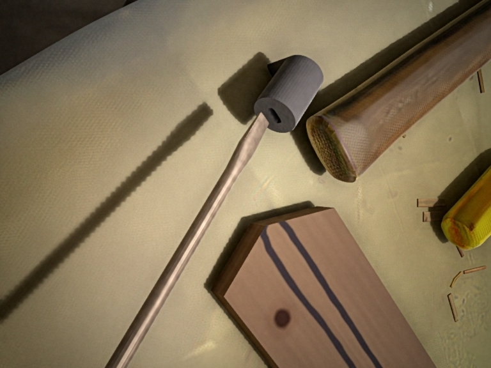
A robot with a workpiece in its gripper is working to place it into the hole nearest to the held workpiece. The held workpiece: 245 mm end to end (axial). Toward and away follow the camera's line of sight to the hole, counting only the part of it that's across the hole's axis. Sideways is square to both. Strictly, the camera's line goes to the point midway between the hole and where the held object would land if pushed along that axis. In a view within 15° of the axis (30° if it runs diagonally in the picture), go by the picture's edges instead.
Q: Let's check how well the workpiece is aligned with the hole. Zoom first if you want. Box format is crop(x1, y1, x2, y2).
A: crop(210, 40, 330, 160)
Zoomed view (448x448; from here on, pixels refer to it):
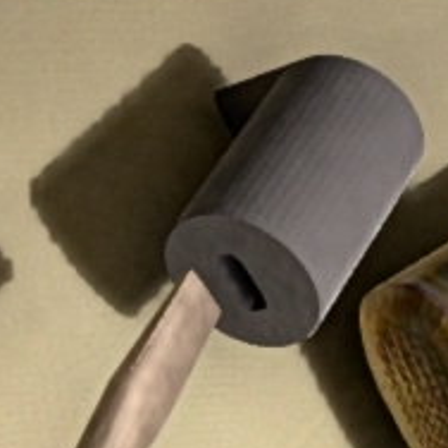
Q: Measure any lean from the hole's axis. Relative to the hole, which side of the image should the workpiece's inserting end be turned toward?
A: Right
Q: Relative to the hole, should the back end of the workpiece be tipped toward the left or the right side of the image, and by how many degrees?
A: Toward the left side, 3 degrees
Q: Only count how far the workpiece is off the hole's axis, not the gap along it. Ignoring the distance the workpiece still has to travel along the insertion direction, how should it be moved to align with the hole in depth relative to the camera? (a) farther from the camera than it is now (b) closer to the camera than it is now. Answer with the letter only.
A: a
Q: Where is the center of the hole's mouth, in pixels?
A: (241, 283)
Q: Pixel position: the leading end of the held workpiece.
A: (203, 291)
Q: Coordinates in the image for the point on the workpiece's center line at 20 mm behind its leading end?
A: (129, 416)
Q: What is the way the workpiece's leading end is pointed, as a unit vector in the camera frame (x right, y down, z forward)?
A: [0.42, -0.74, 0.52]
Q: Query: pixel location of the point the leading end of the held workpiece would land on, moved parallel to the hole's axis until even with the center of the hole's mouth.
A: (240, 237)
